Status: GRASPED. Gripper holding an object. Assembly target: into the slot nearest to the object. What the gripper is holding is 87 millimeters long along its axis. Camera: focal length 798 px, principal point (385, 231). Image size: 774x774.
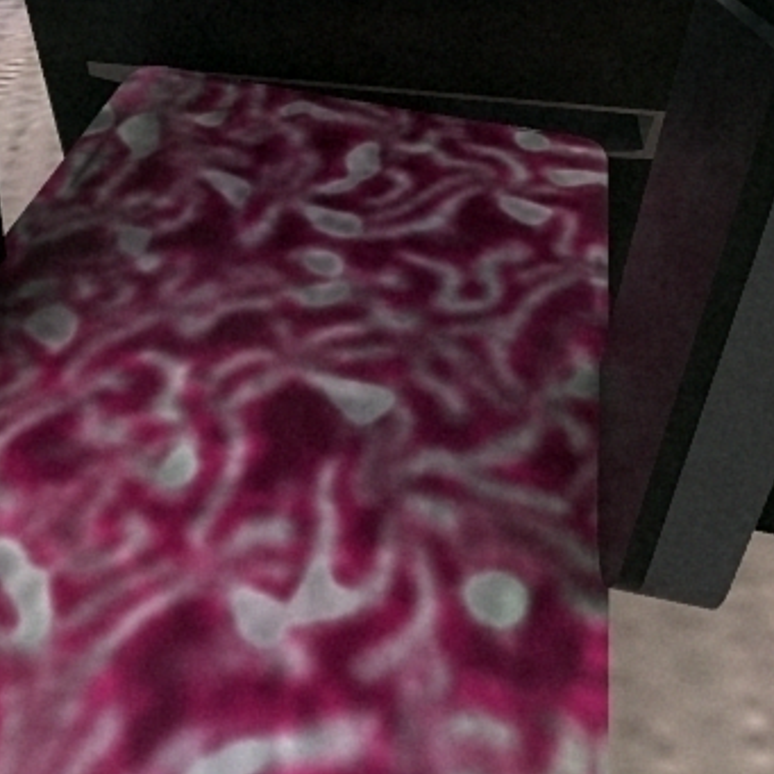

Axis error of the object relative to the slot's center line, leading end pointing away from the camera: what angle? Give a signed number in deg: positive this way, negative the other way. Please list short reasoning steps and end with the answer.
If it were straight, the object would be seen about 33° from end-on
It's seen about 37° from end-on
Its tail end leans 37 - 33 = 4° further from the camera, so its leading end points nearer to the camera
So: -4
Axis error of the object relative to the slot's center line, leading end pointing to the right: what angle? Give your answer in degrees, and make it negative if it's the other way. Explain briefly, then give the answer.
Leading end at (366, 102)
50 mm back along its center line: (230, 465)
If it were straight, that would be at (269, 456)
The difference has a component of 37.5 px to the left
At about 13.04 px/mm, that's 37.5 / 13.04 = 2.9 mm
Its tail end leans asin(2.9 / 50) = 3° that way, so its leading end points to the right
So: 3
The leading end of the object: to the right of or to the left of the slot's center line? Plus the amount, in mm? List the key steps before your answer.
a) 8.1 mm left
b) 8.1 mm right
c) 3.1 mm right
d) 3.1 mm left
Leading end at (366, 102), slot at (388, 113)
Gap along the axis ≈ 1.8 mm
Pushed straight in, it lands at (368, 94)
Its miss has a component of 24.5 px to the left
Scale that way ≈ 8.01 px/mm
Offset = 24.5 / 8.01 = 3.1 mm
So: d
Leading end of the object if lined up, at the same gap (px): (386, 121)
